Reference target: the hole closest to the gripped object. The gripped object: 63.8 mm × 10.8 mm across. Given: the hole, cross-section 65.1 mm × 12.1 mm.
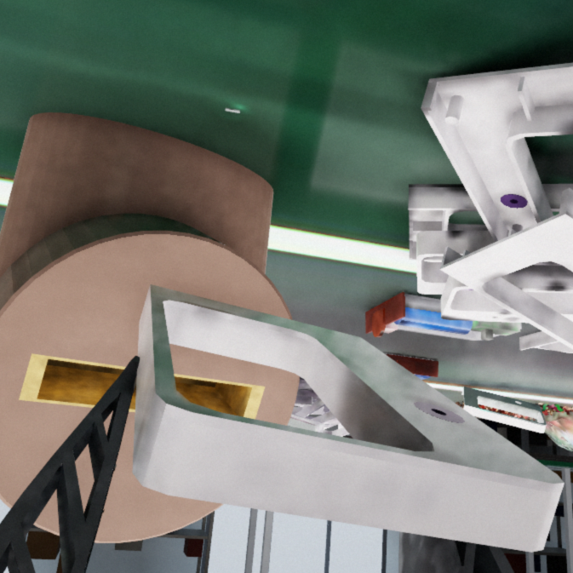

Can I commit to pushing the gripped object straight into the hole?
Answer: Not yet. Swing the gripped object's tail end 11° right and 6° down in the image, pivoting on its leading end. Shift the gripped object 25.4 mm left and 23.6 mm down in the image. Then push it straight in.
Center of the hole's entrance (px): (153, 392)
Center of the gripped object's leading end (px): (255, 330)
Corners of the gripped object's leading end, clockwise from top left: (150, 284), (360, 337), (350, 371), (139, 322)
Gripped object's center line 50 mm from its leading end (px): (297, 384)
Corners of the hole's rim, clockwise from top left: (48, 358), (252, 387), (242, 421), (36, 398)
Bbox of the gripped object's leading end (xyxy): [139, 284, 360, 371]
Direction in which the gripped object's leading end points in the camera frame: [-0.26, -0.11, 0.96]
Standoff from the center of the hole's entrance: 22.9 mm
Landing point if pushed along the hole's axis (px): (229, 308)
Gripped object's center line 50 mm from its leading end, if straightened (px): (341, 399)
